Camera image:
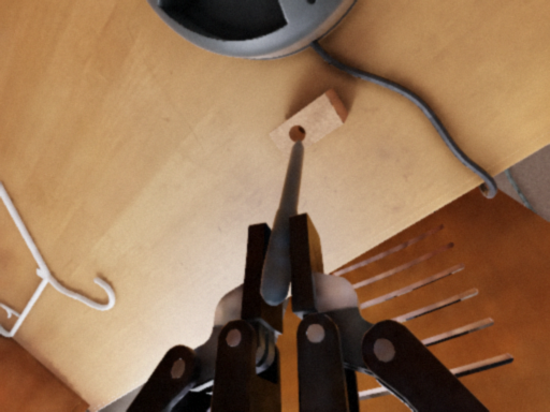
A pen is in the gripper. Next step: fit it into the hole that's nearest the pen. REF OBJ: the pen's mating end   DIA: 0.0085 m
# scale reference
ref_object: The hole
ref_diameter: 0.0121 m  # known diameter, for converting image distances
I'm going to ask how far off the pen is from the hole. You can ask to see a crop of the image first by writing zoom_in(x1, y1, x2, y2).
zoom_in(250, 90, 360, 200)
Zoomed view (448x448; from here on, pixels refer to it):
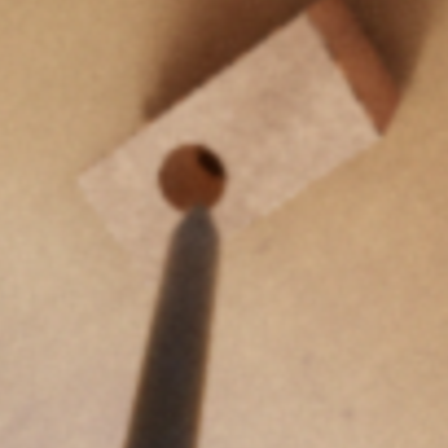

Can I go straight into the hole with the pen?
No. Swing the pen's tail end 9° left and 7° up in the image, pivoting on its leading end. Move the pen 4 mm left and 3 mm up in the image. Then guide it straight in.
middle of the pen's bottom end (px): (201, 209)
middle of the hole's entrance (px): (191, 179)
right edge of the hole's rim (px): (226, 181)
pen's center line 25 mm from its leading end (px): (191, 266)
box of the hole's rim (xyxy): [158, 144, 226, 214]
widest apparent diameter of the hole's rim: 71 px
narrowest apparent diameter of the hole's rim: 68 px
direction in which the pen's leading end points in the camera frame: [0.13, -0.53, 0.84]

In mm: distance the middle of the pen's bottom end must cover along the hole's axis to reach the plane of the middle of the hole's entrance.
Unclear from this far: about 5 to 29 mm. A closer look would help.
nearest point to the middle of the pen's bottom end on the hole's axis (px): (180, 190)
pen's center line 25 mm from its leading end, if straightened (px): (166, 245)
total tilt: 11°
